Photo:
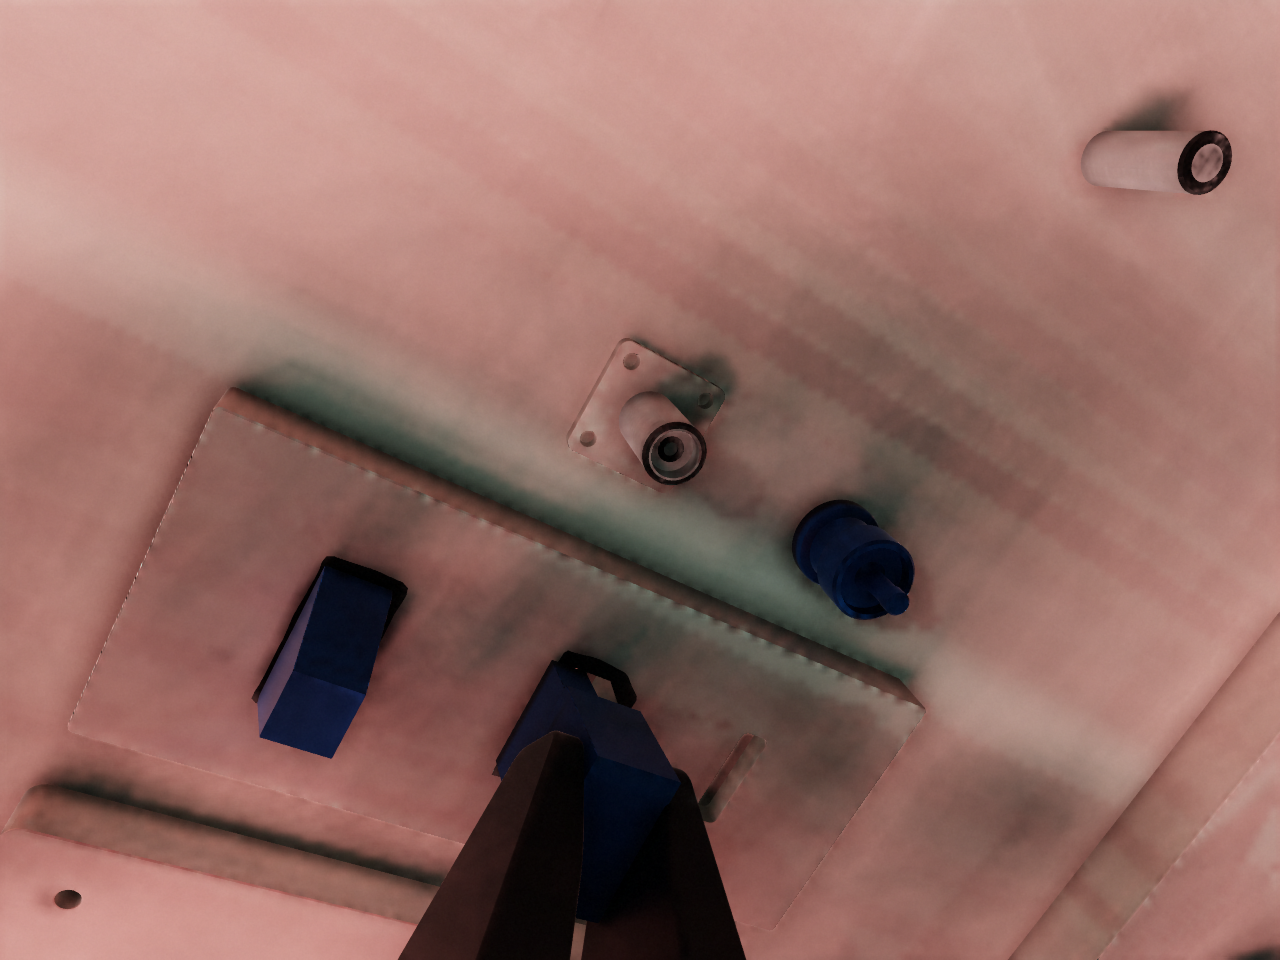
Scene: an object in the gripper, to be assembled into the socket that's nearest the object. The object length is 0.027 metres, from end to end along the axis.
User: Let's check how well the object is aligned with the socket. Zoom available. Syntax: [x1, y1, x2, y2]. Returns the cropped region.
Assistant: [390, 610, 710, 930]
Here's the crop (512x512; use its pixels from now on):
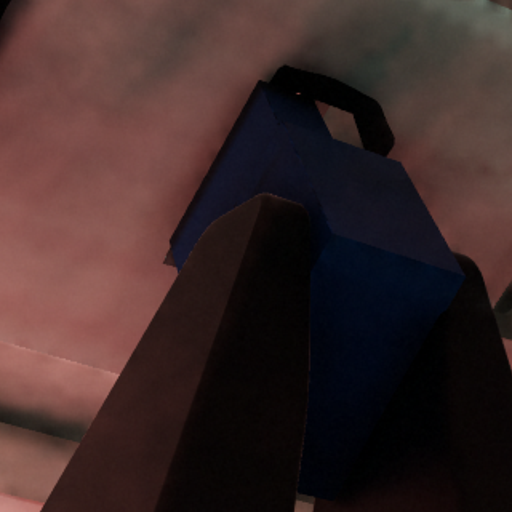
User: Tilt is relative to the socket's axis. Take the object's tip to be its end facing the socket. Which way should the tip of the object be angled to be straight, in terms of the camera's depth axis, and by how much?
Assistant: Toward the camera, 1.5°
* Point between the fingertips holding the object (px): (321, 235)
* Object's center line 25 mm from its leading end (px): (326, 354)
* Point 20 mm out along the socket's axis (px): (328, 336)
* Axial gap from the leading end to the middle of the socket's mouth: 1.0 mm
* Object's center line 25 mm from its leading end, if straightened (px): (299, 370)
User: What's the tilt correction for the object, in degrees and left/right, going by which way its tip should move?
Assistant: 5.1° right
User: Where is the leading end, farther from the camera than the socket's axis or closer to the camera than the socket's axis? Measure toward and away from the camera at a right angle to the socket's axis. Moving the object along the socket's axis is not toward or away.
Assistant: Closer
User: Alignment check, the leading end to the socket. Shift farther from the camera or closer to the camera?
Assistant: Farther
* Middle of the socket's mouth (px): (290, 187)
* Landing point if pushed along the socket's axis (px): (254, 169)
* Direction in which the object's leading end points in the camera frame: [-0.30, -0.30, 0.90]
